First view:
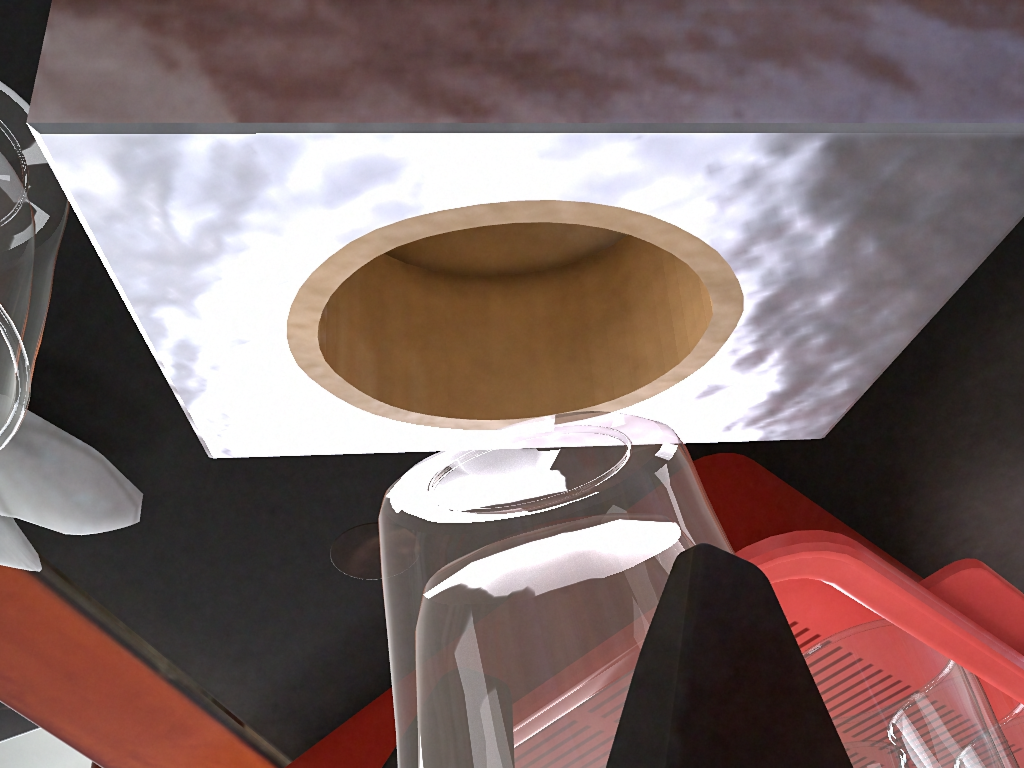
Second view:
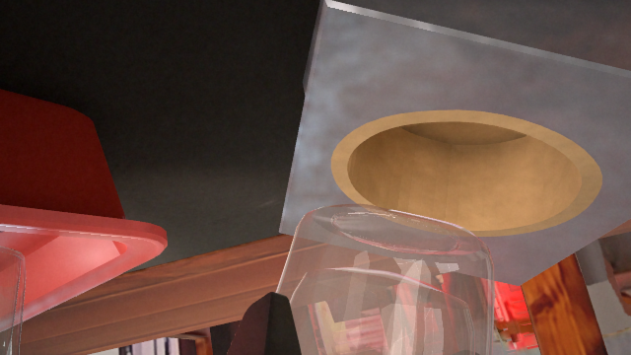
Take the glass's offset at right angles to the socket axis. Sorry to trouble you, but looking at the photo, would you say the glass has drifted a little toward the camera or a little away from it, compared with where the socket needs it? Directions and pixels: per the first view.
away
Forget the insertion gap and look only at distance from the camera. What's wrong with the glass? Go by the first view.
Too far from the camera.
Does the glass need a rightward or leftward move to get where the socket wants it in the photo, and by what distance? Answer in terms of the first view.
Leftward, 1.2 mm
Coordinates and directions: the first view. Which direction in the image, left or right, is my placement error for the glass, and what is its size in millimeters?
Right, 1.2 mm
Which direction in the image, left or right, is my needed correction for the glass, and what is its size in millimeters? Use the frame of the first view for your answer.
Left, 1.2 mm
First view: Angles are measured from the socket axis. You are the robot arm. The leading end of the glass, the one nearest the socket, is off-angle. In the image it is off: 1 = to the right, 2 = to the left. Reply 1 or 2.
2
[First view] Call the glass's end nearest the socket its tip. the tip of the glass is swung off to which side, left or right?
left
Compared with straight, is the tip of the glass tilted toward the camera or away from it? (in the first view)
The tip is tilted 2° toward the camera.
